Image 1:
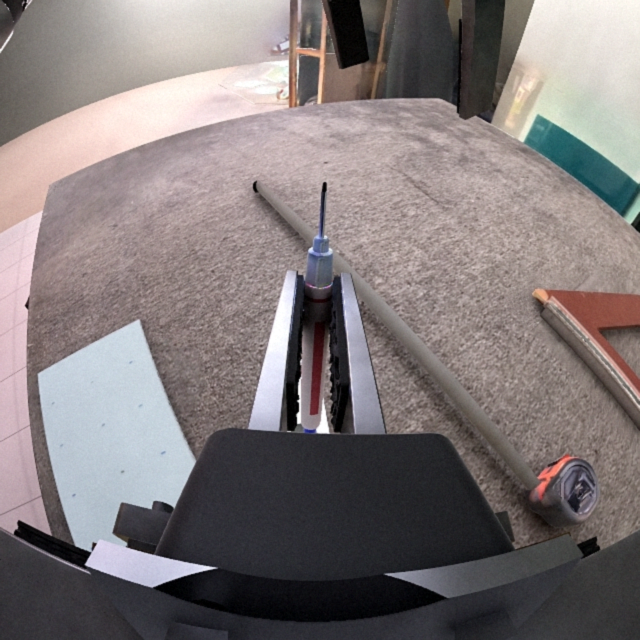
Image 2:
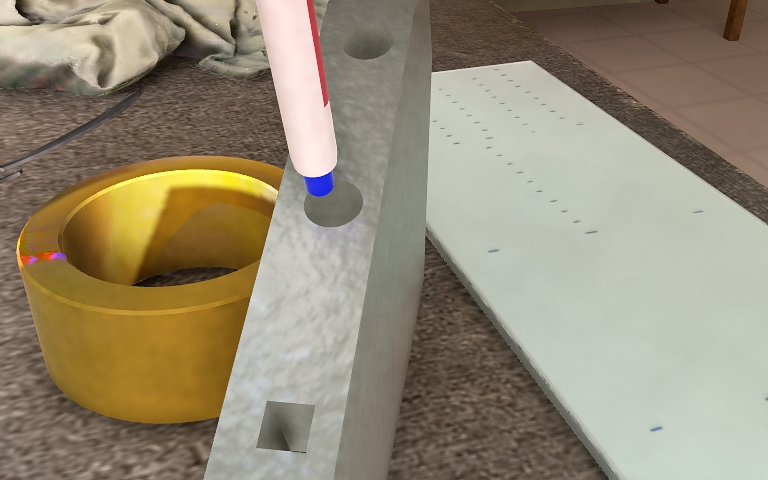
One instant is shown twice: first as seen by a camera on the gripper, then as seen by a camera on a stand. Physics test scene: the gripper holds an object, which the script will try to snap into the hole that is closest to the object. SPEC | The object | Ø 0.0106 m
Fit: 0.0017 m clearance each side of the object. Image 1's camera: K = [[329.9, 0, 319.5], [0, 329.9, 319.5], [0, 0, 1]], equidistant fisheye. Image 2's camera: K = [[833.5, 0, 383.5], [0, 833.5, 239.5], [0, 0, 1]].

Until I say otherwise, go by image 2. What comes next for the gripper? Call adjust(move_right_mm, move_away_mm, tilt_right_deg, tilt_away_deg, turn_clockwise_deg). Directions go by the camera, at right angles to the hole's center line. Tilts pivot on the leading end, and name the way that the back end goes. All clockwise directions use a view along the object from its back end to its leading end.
adjust(2.1, -3.1, -2, -5, 0)
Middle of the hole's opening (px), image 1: (303, 432)
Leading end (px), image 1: (310, 431)
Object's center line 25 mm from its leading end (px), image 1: (311, 402)
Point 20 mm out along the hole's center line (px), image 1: (304, 406)
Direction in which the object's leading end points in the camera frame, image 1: [-0.05, 0.81, 0.58]
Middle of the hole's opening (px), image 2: (333, 203)
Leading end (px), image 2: (320, 188)
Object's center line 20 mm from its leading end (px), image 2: (308, 123)
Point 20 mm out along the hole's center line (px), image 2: (320, 146)
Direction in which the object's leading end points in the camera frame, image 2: [0.08, 0.65, 0.76]
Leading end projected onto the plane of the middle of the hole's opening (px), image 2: (322, 195)
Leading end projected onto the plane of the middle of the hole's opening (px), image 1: (309, 434)
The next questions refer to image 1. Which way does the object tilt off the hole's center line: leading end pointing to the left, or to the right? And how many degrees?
Left, 1°
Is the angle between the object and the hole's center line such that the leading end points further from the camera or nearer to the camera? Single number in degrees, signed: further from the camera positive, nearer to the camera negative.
+5
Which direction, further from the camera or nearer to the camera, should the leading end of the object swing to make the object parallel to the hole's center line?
Nearer
